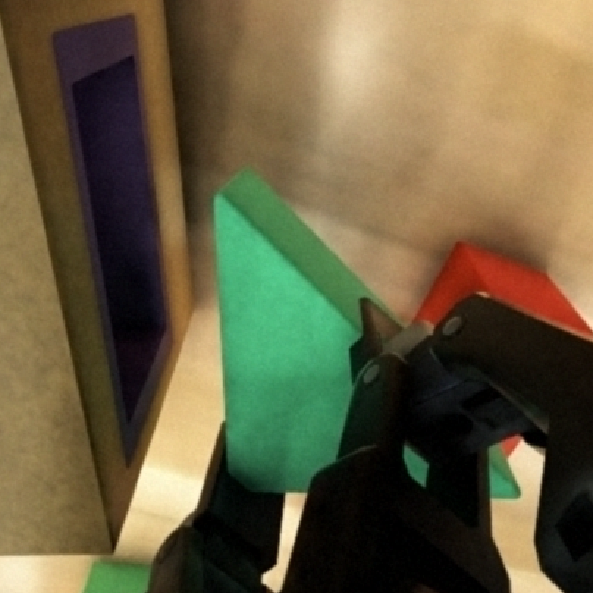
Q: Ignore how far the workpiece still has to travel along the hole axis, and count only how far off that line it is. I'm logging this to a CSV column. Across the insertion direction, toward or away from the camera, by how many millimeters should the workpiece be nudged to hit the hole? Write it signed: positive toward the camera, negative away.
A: 16.0
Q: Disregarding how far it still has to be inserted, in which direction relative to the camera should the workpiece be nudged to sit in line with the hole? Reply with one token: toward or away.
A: toward
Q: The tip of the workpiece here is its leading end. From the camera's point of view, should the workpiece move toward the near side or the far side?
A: Toward the near side.
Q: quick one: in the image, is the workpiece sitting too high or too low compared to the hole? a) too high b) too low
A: b
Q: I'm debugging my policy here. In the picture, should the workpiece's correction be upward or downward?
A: Upward
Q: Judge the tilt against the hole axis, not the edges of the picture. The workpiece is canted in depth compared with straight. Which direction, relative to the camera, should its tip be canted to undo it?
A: Toward the camera
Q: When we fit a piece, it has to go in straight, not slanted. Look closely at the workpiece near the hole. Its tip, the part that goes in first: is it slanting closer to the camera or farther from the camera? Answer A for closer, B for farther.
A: B
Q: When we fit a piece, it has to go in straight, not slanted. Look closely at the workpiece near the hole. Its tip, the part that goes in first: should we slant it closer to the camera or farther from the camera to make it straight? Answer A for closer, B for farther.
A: A
